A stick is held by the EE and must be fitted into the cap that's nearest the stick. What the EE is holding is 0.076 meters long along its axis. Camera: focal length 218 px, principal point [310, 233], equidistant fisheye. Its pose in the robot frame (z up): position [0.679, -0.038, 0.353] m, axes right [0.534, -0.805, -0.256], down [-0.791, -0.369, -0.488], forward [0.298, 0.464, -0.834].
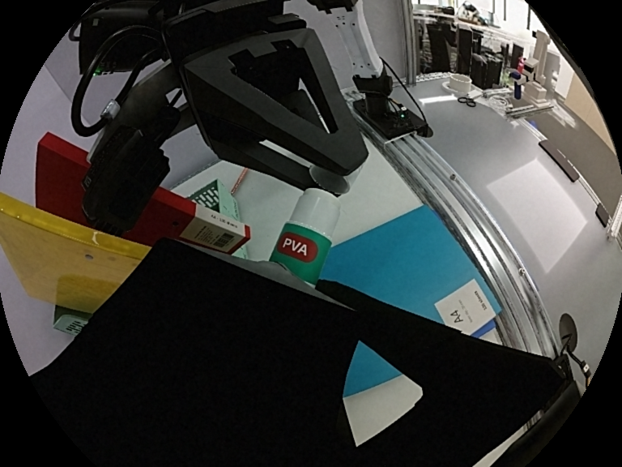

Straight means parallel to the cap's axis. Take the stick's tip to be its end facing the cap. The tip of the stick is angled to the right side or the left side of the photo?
It is angled to the left side.
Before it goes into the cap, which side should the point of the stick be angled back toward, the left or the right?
It should be angled back toward the right.
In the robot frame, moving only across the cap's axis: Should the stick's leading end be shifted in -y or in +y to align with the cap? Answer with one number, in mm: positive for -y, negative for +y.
-2.8
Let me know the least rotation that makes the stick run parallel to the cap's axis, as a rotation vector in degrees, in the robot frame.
[0, 7, -6]
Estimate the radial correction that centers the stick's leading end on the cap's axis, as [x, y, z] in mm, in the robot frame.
[0.0, 2.8, -1.0]
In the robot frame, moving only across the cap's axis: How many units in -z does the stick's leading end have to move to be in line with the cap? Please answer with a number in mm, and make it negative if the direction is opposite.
+1.0
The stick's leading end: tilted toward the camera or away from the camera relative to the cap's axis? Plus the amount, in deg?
2.8° toward
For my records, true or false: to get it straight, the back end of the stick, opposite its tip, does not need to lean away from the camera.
True
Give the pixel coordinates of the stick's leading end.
[323, 197]
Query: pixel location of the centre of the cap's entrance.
[329, 179]
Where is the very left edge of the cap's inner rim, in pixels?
[311, 168]
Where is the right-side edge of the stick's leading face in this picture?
[340, 205]
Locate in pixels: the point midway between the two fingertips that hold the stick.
[287, 286]
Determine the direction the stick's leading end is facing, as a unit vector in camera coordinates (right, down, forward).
[0.37, -0.90, 0.22]
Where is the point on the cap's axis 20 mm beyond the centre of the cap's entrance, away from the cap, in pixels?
[305, 216]
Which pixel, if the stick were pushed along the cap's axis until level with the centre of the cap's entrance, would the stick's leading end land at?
[334, 179]
